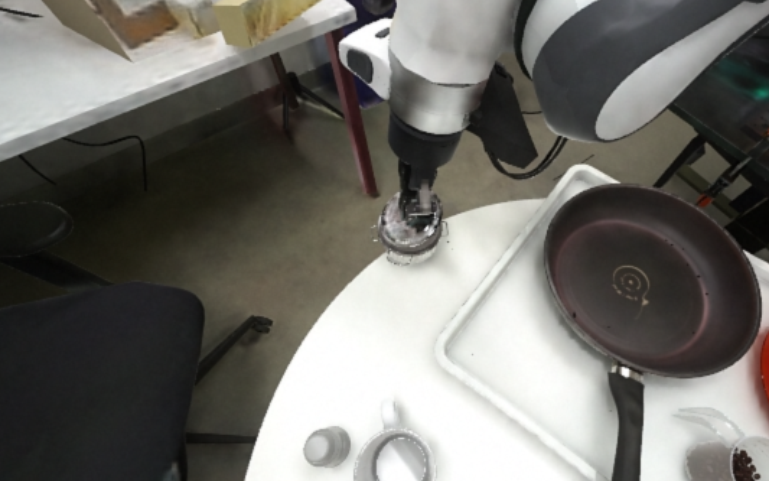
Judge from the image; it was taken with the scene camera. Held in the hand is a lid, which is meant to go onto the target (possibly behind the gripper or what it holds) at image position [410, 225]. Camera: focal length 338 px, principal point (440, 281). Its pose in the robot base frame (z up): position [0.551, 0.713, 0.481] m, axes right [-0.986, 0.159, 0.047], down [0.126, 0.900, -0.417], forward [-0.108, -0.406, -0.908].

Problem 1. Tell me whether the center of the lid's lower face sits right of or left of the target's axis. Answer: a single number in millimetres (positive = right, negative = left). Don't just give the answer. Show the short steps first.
Leading end at (410, 216), target at (410, 225)
Gap along the axis ≈ 28.7 mm
Pushed straight on, it lands at (411, 227)
Its miss has a component of 1.2 px right
Scale that way ≈ 0.66 px/mm
Offset = 1.2 / 0.66 = 1.8 mm
Answer: 1.8
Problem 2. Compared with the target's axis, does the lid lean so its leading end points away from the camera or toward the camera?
Away
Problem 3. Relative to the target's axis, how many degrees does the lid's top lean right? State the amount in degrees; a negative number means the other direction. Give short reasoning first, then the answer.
Leading end at (410, 216)
10 mm back along its center line: (408, 213)
If it were straight, that would be at (410, 212)
The difference has a component of 2.5 px left
At about 0.7 px/mm, that's 2.5 / 0.7 = 3.6 mm
Its top leans asin(3.6 / 10) = 21° that way, so its leading end points right
Answer: -21
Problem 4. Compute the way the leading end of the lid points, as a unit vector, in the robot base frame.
[-0.36, -0.05, -0.93]
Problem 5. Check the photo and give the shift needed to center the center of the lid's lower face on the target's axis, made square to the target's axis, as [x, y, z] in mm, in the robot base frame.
[1.5, -4.1, 0.0]
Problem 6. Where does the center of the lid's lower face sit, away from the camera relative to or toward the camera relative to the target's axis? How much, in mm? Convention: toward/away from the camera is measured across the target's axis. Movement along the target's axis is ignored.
Hard to tell from this view: probably between 7.0 mm toward and 4.0 mm away. I'd look again from closer, or from another side.
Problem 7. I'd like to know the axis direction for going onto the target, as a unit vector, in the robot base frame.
[0.00, 0.00, -1.00]
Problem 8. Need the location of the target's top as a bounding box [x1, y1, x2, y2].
[376, 199, 442, 254]
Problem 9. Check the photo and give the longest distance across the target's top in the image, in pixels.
66 px
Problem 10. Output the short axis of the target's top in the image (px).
55 px
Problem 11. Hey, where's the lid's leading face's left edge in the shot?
(380, 224)
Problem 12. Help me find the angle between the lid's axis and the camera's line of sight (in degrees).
37 degrees
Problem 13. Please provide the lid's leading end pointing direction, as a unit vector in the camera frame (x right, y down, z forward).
[0.30, 0.30, 0.90]
